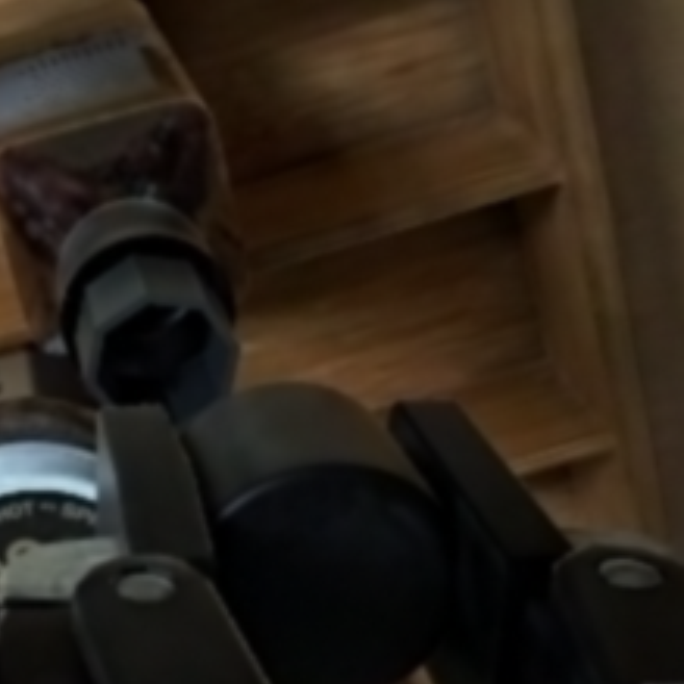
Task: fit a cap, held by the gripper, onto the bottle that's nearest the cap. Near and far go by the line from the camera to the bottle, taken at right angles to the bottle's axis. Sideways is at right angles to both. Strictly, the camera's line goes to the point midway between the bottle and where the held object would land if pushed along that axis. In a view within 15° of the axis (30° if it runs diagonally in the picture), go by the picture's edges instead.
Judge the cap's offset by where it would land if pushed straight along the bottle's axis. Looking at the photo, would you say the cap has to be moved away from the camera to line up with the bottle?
Yes
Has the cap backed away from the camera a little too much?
No
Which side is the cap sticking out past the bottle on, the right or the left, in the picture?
right
